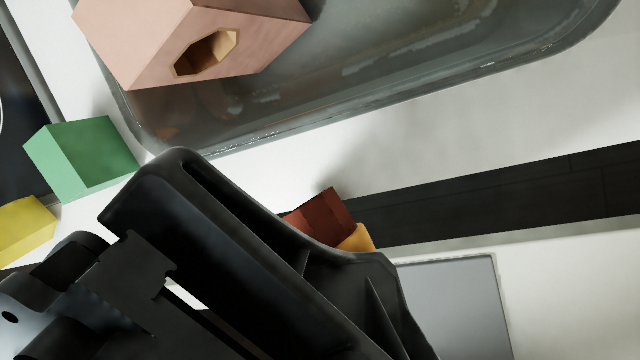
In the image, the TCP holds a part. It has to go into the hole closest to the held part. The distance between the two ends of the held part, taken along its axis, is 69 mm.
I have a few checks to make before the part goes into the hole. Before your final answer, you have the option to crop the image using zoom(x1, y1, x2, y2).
zoom(100, 0, 450, 350)
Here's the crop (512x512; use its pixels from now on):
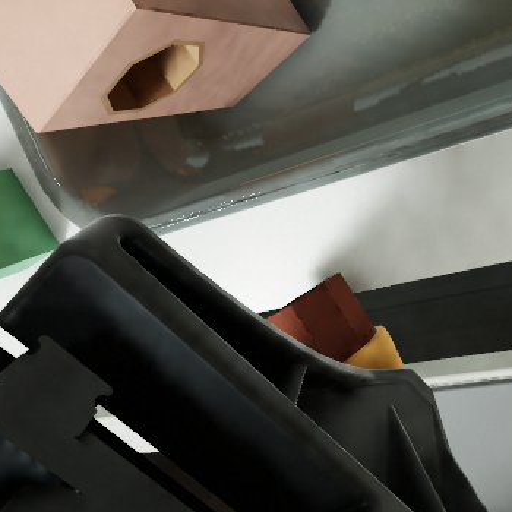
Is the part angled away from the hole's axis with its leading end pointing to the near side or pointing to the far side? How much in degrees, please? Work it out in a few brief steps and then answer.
If it were straight, the part would be seen about 98° from end-on
It's seen about 91° from end-on
Its back end leans 98 - 91 = 7° to the near side, so its leading end points to the far side
Final answer: far side, 7 degrees
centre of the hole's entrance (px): (155, 79)
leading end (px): (298, 296)
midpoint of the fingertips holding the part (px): (375, 402)
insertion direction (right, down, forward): [-0.56, -0.82, -0.11]
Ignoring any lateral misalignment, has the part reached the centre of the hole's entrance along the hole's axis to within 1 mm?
no
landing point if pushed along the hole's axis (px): (150, 82)
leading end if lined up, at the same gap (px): (302, 293)
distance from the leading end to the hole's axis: 1.8 mm
